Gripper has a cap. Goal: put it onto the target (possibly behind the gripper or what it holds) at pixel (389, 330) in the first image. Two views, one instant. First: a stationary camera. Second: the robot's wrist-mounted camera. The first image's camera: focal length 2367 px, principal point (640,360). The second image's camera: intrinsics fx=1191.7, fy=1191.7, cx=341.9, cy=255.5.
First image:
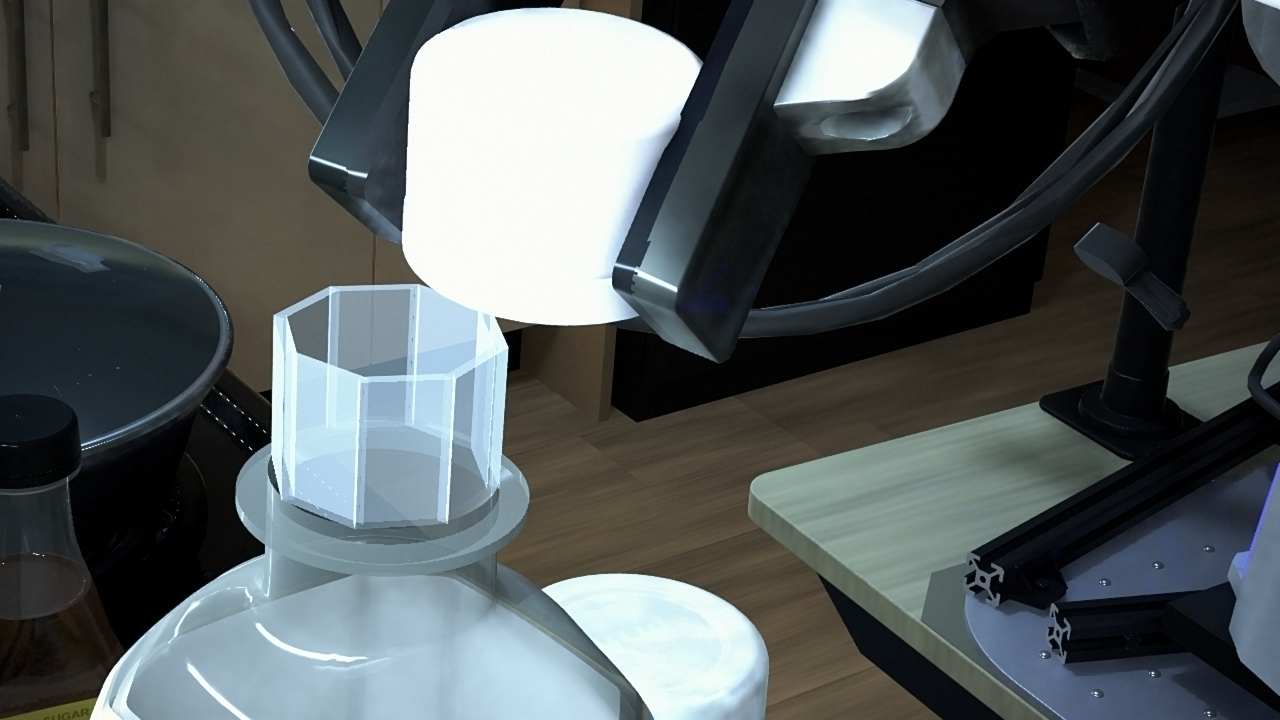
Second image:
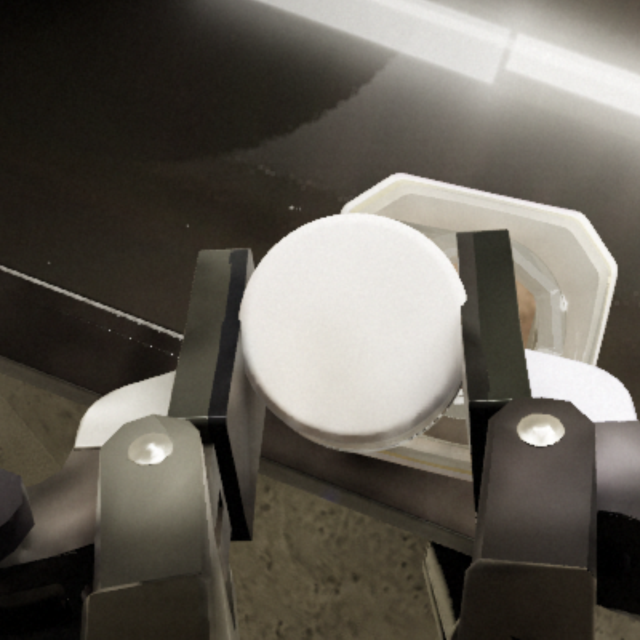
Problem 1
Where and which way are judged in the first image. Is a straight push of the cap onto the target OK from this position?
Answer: Not yet. Swing the cap's tail end 6° away from the camera, pivoting on its leading end. Shift the cap 17.2 mm left and 8.7 mm away from the camera. Then slide it straight on.
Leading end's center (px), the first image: (554,248)
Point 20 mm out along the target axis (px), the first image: (395,161)
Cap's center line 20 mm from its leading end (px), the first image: (565,76)
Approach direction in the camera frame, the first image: [-0.08, 0.89, 0.44]
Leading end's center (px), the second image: (362,343)
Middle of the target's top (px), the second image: (483,324)
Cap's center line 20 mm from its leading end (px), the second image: (352,329)
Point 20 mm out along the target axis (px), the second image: (497,321)
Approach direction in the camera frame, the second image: [0.02, 0.07, 1.00]
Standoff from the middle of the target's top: 14.6 mm
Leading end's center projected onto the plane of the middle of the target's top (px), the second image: (362,343)
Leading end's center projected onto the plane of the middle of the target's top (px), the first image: (545,373)
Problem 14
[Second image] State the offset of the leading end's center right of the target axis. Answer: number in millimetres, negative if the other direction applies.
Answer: -19.0
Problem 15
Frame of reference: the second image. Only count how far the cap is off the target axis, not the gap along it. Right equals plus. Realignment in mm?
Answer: 19.0 mm
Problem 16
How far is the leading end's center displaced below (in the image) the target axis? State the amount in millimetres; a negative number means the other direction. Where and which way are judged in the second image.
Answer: +3.0
